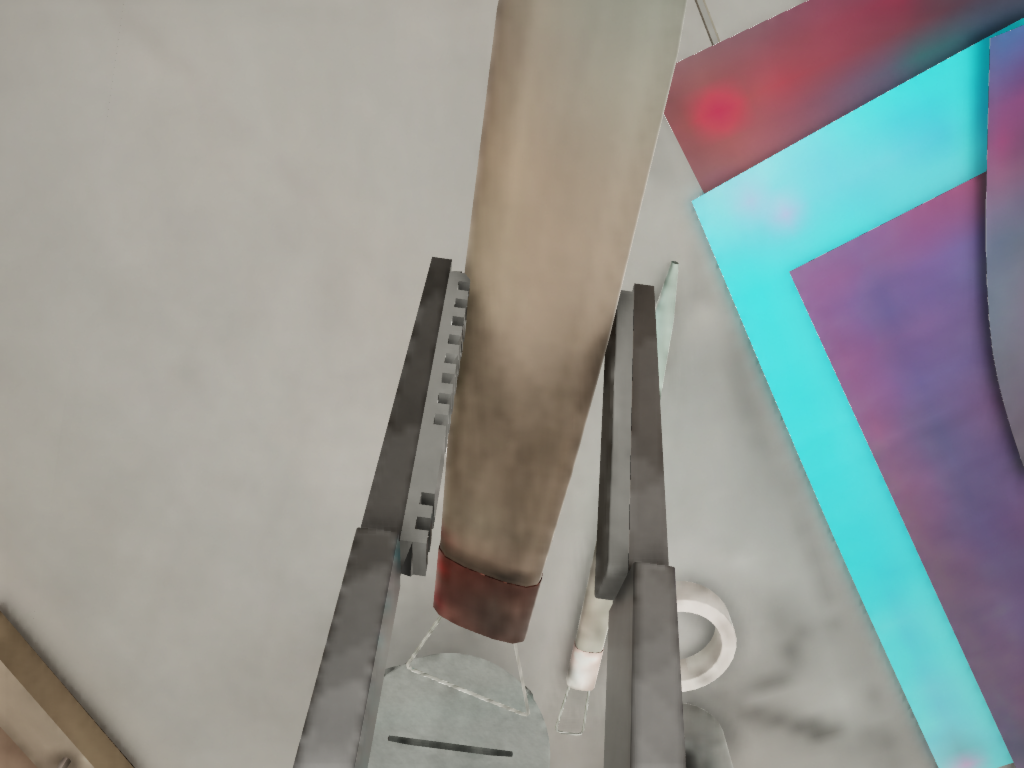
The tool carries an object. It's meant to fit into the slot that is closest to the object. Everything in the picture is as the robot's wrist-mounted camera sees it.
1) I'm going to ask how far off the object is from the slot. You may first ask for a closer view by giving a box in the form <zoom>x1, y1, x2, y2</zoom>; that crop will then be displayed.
<zoom>200, 278, 690, 768</zoom>
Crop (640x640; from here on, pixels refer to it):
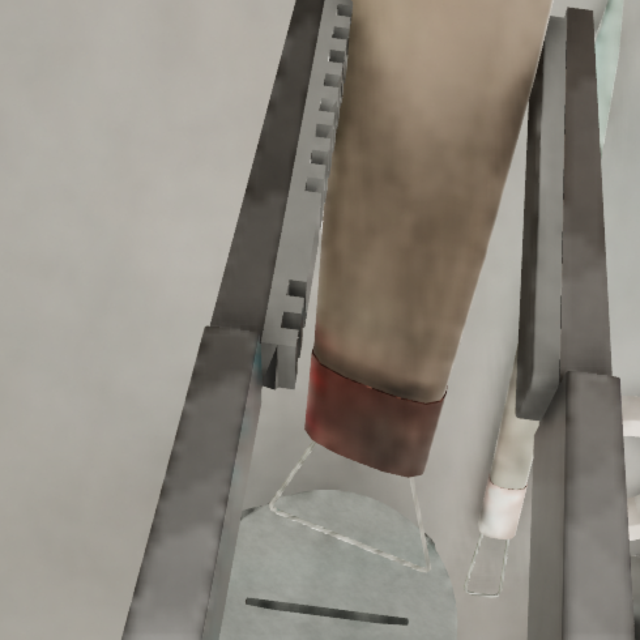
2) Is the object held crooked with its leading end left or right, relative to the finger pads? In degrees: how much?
left, 1°
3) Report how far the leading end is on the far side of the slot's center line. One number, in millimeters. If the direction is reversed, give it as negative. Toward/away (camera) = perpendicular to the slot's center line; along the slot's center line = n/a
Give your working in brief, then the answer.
Leading end at (348, 541), slot at (327, 612)
Gap along the axis ≈ 34.0 mm
Pushed straight in, it lands at (337, 597)
Its miss has a component of 16.5 px farther from the camera
Scale that way ≈ 3.84 px/mm
Offset = 16.5 / 3.84 = 4.3 mm
So: +4.3
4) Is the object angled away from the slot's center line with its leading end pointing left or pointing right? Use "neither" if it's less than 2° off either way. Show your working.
Leading end at (348, 541)
50 mm back along its center line: (367, 439)
If it were straight, that would be at (368, 437)
The difference has a component of 0.2 px left
At about 4.76 px/mm, that's 0.2 / 4.76 = 0.0 mm
Its tail end leans asin(0.0 / 50) = 0° that way
So: neither
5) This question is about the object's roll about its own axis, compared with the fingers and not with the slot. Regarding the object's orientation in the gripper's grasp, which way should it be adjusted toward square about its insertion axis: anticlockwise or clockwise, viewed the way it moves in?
Anticlockwise
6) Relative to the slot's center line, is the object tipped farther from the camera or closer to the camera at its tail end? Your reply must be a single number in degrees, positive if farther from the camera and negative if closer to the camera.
-1
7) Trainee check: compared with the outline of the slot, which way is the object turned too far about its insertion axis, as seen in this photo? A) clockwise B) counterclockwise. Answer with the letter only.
A
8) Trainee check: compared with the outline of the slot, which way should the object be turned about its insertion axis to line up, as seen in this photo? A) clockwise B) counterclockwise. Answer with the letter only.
B
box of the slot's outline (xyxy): [245, 598, 408, 624]
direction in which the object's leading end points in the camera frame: [-0.12, 0.68, 0.72]
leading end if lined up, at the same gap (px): (337, 556)
